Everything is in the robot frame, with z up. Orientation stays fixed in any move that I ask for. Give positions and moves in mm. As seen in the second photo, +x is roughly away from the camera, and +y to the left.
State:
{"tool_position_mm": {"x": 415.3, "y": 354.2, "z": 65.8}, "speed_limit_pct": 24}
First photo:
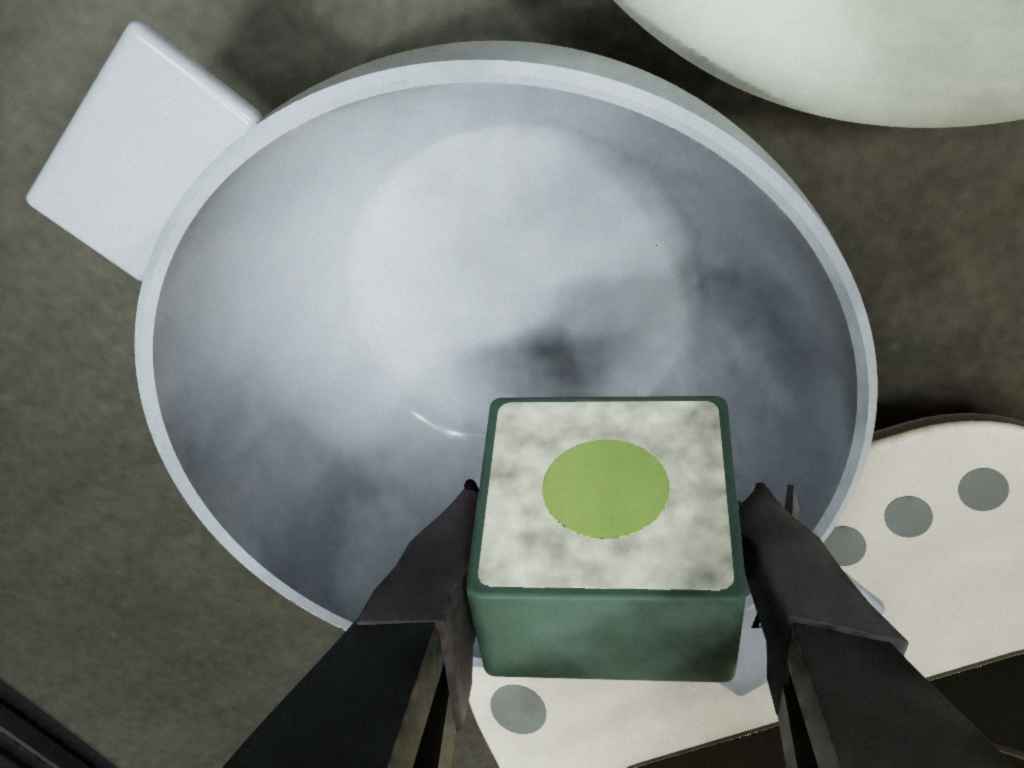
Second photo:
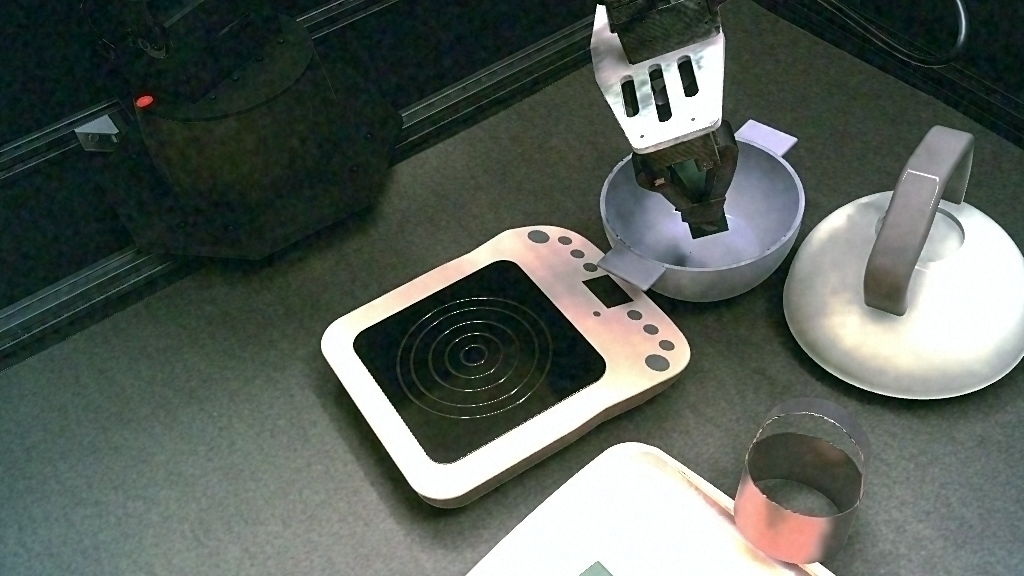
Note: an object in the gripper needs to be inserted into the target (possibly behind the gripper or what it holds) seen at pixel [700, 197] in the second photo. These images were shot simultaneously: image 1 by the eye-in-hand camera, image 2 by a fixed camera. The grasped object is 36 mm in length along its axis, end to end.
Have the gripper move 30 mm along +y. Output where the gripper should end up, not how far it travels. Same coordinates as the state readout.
{"x": 415.3, "y": 384.2, "z": 65.8}
